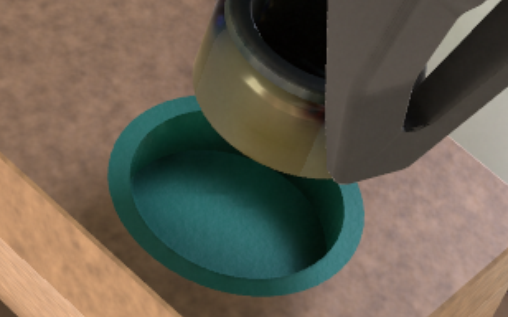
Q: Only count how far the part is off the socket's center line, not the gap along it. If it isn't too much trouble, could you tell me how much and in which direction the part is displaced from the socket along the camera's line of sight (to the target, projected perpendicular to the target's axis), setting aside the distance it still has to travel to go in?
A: 4.4 mm away from the camera
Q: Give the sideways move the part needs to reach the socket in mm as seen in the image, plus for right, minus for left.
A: -3.3 mm
